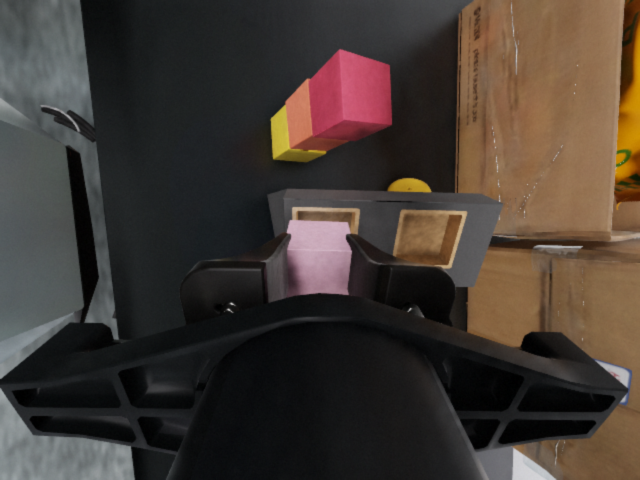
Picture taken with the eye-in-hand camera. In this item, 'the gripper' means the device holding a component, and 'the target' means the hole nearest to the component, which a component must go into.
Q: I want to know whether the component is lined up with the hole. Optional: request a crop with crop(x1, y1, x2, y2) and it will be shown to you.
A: crop(220, 180, 370, 330)
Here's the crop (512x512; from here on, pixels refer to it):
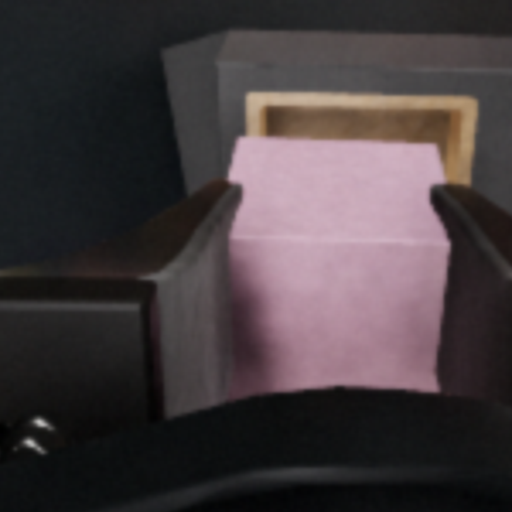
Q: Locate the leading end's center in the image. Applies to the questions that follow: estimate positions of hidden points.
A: [333, 224]
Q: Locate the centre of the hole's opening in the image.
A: [357, 199]
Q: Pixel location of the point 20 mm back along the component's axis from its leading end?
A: [333, 288]
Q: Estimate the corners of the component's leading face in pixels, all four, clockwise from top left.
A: [235, 134], [437, 141], [420, 304], [238, 299]
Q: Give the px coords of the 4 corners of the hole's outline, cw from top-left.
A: [258, 105], [463, 110], [447, 285], [261, 281]
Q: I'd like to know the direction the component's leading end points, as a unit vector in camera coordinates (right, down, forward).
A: [-0.01, -0.50, 0.87]
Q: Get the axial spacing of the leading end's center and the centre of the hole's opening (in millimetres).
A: 14.0 mm
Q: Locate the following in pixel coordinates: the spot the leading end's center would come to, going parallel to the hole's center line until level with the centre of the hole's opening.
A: [333, 192]
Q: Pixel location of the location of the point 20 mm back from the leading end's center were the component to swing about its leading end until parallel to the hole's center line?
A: [332, 280]
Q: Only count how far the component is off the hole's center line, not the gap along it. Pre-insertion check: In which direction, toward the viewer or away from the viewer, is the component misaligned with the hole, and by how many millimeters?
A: Toward the viewer, 1.6 mm
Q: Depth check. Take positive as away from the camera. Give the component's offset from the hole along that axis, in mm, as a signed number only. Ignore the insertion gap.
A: -1.6
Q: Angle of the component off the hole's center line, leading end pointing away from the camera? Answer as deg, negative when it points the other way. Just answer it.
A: -4
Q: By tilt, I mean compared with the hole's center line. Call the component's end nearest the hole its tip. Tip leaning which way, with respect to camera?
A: Toward the camera.
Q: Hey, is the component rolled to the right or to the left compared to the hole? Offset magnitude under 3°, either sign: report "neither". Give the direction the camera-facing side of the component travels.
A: neither
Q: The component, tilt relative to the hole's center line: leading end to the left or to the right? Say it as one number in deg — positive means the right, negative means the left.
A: 0
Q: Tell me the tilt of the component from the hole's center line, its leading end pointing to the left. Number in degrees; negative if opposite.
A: 0
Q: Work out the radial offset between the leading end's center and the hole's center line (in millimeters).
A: 5.1 mm
